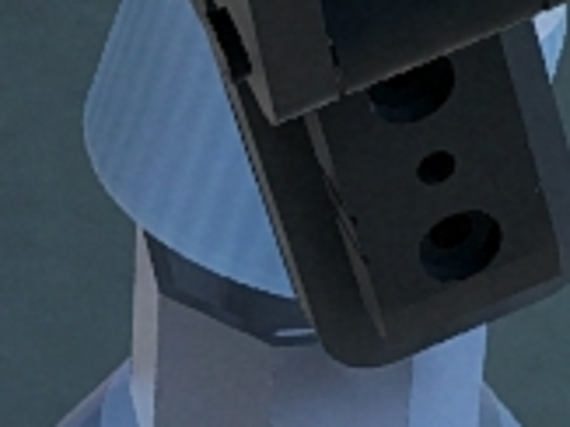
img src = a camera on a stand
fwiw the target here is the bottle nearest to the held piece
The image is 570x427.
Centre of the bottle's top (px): (314, 239)
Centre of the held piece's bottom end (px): (290, 181)
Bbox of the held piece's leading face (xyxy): [80, 57, 498, 312]
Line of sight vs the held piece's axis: 59 degrees
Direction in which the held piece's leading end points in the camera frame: [-0.31, 0.80, 0.52]
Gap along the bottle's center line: 7 mm
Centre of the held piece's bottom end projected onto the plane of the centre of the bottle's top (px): (286, 247)
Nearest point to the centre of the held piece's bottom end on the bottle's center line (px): (318, 173)

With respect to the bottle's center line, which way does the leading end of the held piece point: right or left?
Left

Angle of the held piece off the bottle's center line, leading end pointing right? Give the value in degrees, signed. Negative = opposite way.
-13

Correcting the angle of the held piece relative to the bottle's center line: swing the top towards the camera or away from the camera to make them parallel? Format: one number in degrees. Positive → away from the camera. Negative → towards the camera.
-4

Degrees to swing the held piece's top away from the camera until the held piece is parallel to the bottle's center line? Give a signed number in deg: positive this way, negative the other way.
-4

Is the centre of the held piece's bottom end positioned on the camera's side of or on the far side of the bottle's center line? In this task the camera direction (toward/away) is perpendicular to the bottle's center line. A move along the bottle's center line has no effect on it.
Camera's side

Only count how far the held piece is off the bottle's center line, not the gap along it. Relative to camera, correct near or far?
Far
